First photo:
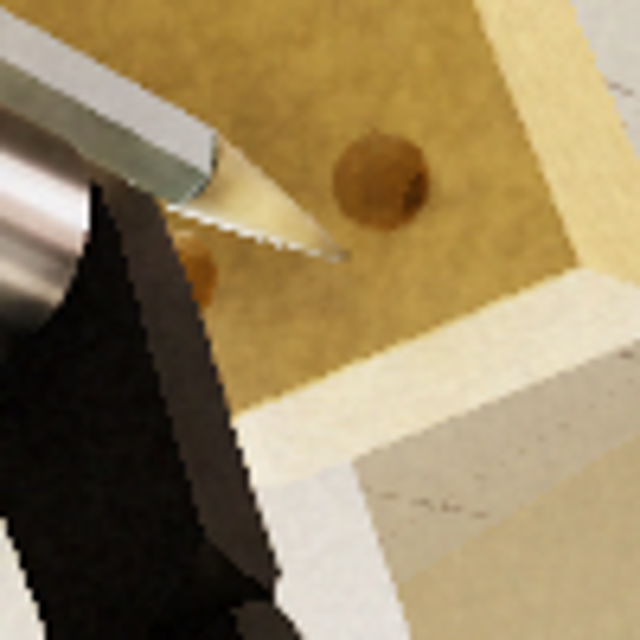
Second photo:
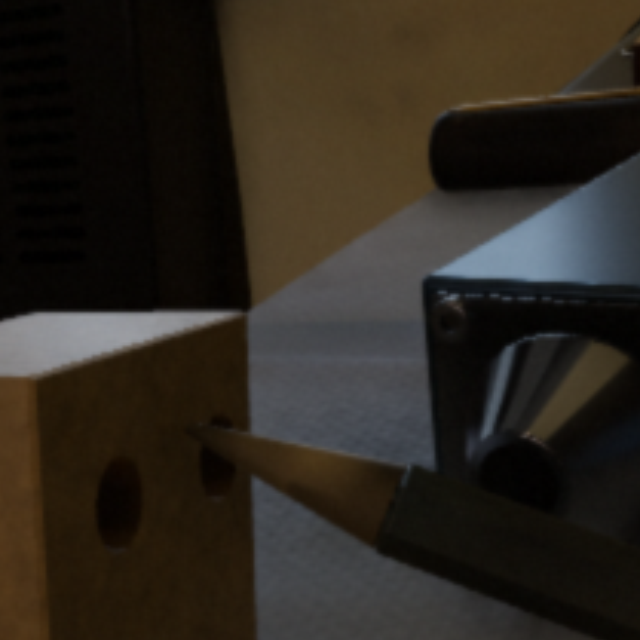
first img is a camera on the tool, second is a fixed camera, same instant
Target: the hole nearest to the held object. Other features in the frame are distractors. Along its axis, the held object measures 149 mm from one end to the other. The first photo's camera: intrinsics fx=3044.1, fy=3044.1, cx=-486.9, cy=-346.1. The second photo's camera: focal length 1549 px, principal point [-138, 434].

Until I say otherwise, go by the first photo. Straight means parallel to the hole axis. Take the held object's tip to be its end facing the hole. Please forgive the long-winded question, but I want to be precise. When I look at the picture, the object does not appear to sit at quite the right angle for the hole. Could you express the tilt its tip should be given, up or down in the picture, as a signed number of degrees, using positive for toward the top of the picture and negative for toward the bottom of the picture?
+8°

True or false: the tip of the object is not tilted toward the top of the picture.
True

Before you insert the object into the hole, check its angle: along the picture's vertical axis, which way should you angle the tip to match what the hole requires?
Up

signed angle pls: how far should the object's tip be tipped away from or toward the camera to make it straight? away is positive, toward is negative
+23°

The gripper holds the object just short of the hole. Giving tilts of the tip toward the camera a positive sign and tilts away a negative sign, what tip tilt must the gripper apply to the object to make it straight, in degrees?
-23°

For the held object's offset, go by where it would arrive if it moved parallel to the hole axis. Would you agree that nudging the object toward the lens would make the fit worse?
Yes

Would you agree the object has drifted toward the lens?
Yes

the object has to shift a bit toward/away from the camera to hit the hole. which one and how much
away, 2 mm

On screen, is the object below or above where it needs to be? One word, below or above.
below

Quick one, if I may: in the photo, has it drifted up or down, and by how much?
Down, 6 mm
